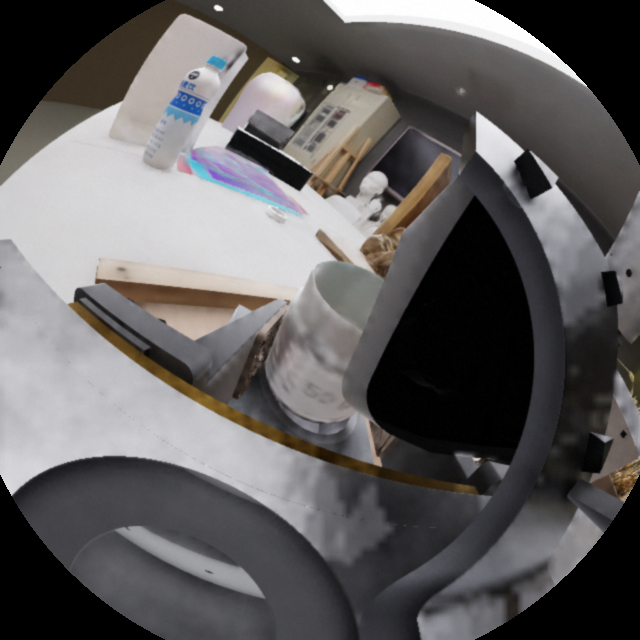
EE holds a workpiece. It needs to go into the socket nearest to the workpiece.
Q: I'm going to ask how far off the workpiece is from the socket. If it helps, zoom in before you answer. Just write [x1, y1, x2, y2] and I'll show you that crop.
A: [190, 200, 490, 500]
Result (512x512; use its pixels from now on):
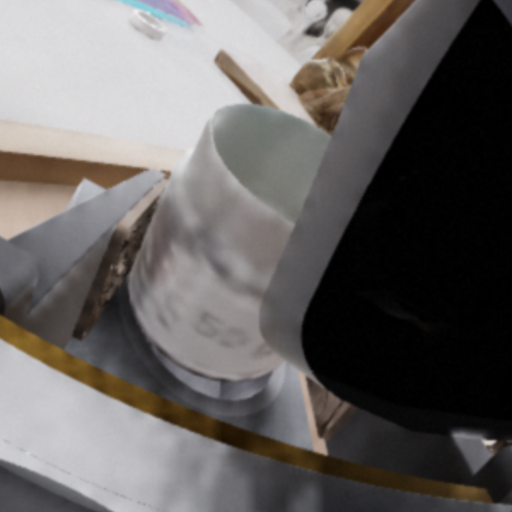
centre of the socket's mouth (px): [210, 320]
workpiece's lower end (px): [215, 302]
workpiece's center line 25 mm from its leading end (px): [255, 245]
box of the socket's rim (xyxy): [134, 251, 274, 400]
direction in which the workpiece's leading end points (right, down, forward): [-0.39, 0.70, 0.59]
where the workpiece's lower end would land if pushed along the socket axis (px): [195, 320]
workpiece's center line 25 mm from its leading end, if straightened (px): [274, 248]

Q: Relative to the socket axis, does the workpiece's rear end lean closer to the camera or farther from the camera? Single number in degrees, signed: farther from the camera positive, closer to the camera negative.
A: -12

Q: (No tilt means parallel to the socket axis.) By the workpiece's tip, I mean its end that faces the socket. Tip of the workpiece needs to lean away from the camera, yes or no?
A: No

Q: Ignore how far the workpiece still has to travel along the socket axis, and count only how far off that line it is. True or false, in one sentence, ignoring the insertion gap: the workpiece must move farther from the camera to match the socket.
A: True, it must move farther from the camera.

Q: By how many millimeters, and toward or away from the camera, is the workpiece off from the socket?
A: 5.3 mm toward the camera.

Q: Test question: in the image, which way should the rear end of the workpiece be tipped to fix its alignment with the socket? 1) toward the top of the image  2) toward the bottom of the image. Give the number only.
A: 2
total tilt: 15°
